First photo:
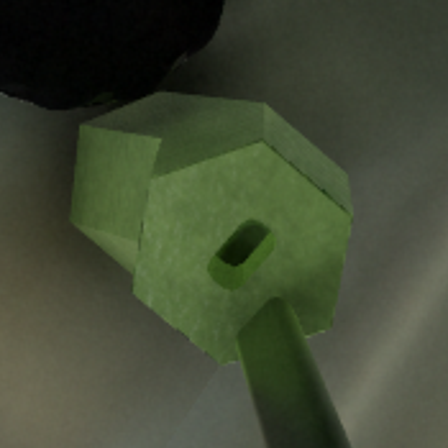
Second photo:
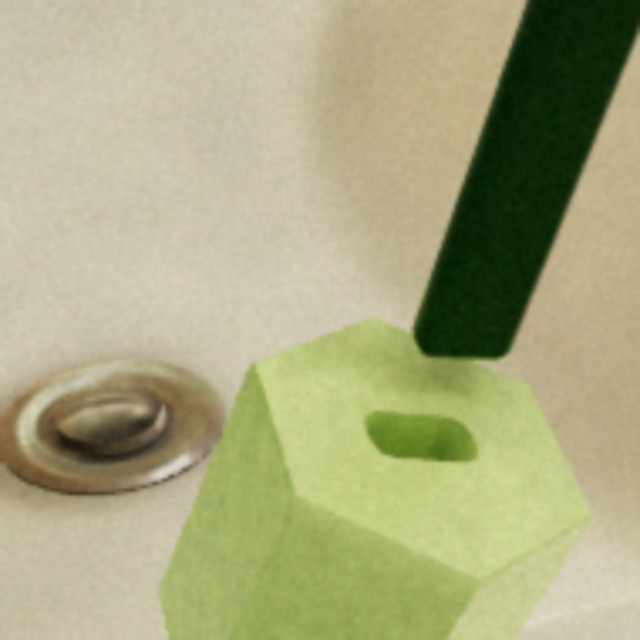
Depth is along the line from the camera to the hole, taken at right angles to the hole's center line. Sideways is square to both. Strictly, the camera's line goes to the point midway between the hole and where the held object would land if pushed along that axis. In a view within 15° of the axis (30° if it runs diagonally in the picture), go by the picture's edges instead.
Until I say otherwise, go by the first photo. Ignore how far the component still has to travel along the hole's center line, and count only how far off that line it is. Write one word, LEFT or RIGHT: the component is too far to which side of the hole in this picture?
RIGHT

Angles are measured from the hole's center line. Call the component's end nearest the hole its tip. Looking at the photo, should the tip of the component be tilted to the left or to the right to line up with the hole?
To the right.

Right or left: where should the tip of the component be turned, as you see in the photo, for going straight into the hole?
right

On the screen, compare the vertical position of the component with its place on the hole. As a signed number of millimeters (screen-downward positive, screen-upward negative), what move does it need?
-8.8 mm

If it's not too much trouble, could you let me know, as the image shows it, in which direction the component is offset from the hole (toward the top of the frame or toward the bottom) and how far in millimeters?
Toward the bottom of the frame, 8.8 mm

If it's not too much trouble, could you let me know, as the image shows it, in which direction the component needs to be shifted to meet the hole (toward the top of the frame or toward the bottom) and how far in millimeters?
Toward the top of the frame, 8.8 mm
